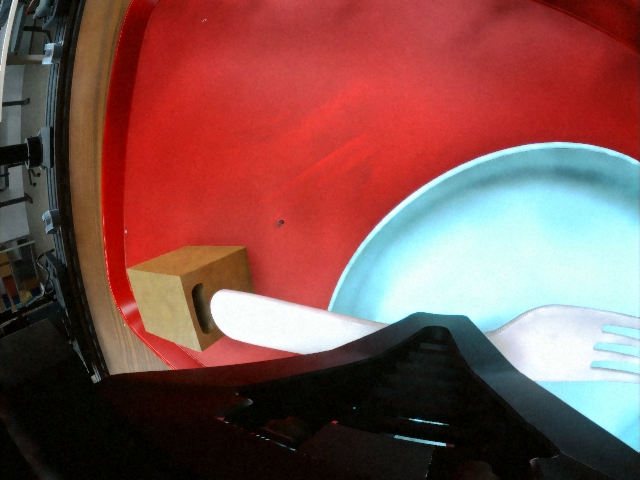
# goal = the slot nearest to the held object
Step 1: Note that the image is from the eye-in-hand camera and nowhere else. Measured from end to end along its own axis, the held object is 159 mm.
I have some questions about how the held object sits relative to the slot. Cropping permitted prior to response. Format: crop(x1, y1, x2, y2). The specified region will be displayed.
crop(110, 170, 370, 430)
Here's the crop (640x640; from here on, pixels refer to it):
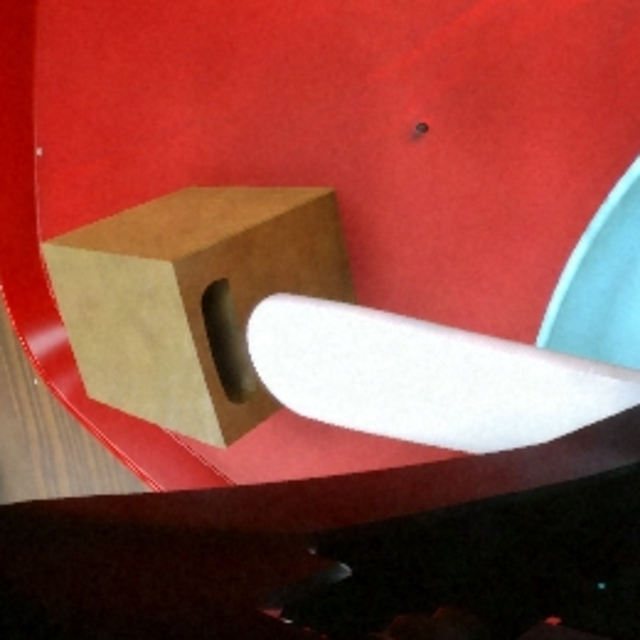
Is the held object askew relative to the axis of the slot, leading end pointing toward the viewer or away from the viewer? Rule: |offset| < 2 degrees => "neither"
neither
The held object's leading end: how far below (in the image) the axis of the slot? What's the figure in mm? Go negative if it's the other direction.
-0.4
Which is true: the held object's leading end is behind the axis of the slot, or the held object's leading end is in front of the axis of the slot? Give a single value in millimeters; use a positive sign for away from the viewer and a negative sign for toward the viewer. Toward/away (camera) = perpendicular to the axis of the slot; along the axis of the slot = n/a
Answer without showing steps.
-6.5
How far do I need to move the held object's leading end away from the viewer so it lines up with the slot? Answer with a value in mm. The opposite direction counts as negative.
6.5
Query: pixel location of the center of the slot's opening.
(227,345)
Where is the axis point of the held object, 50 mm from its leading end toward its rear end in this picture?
(512,397)
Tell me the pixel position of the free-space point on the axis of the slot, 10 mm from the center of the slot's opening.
(263,353)
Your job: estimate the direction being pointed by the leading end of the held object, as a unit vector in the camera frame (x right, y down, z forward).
[-0.88, 0.00, 0.47]
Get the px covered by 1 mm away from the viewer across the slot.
3.9
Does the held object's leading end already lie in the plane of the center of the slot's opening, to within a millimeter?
No
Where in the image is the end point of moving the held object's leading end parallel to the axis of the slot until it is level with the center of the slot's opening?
(202,337)
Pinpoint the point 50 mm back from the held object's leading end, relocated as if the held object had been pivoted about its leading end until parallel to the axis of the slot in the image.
(515,395)
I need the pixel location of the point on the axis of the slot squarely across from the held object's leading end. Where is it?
(280,356)
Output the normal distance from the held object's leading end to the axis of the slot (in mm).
6.5 mm
